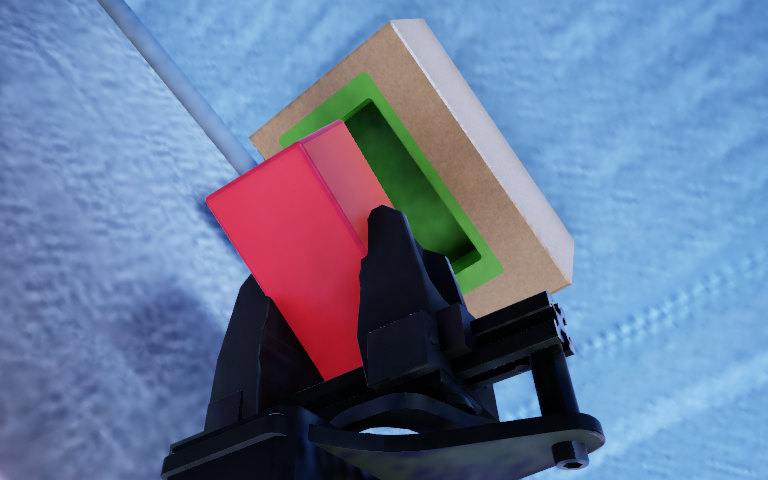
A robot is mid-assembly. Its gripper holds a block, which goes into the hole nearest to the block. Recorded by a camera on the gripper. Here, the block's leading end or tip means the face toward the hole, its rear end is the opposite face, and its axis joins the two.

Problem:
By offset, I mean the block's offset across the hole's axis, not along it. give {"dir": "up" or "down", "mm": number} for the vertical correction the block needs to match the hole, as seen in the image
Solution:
{"dir": "up", "mm": 1.6}

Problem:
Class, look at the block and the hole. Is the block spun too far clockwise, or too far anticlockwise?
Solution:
clockwise

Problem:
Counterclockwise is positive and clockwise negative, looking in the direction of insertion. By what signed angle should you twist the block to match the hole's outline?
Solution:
+6°

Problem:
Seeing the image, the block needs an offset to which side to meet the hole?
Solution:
The right
